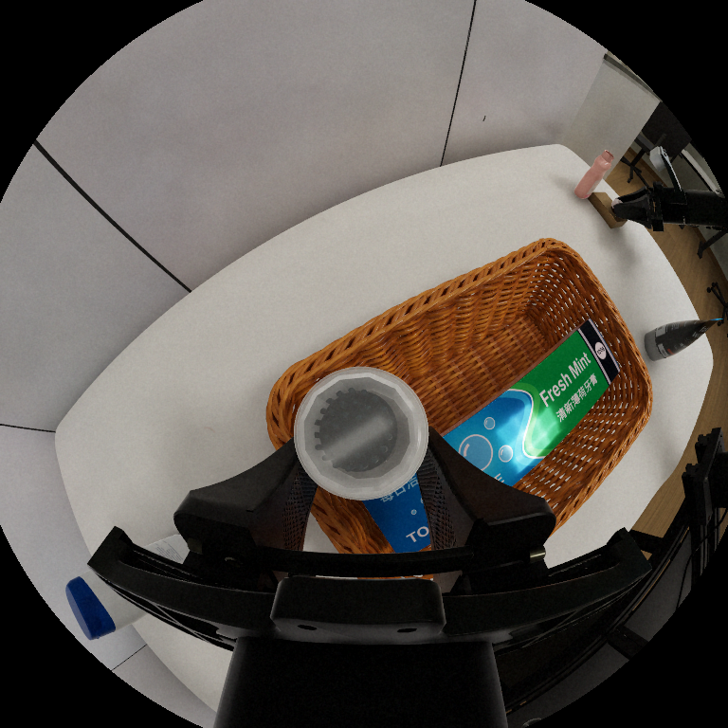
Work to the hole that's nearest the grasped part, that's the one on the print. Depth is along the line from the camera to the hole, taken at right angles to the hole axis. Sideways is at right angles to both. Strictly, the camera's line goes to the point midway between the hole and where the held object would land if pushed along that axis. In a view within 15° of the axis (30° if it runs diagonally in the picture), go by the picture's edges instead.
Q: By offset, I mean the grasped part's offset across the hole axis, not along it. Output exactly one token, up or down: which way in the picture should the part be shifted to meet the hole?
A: down

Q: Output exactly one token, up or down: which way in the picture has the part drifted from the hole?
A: up

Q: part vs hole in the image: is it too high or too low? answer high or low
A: high
